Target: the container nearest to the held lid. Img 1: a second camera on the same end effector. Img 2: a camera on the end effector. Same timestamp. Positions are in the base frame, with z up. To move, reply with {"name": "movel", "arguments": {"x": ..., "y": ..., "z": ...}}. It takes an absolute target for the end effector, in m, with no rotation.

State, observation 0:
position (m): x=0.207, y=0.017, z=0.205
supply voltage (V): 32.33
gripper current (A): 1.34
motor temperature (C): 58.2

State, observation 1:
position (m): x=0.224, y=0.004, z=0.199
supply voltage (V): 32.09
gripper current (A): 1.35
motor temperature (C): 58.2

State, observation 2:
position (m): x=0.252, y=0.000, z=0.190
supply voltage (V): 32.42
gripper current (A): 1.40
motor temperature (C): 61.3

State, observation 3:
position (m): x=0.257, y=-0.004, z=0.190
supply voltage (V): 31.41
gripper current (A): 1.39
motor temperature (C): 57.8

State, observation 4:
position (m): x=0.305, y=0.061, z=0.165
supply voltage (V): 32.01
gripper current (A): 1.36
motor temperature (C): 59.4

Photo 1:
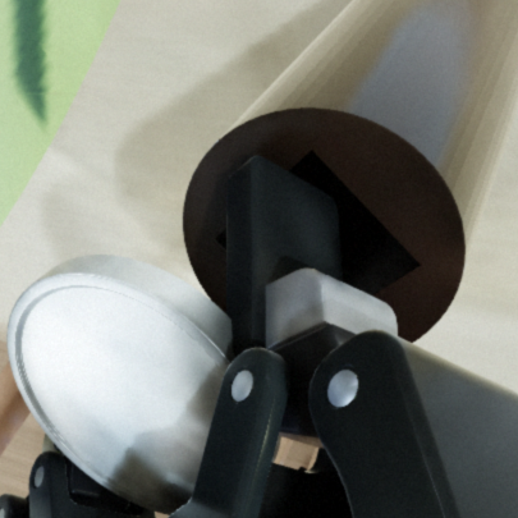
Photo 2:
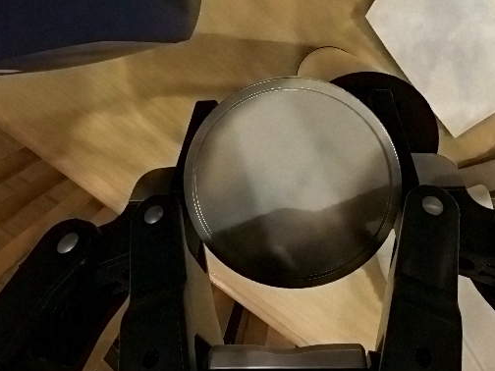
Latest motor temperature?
59.4 C
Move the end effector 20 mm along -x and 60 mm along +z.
{"name": "movel", "arguments": {"x": 0.285, "y": 0.061, "z": 0.225}}
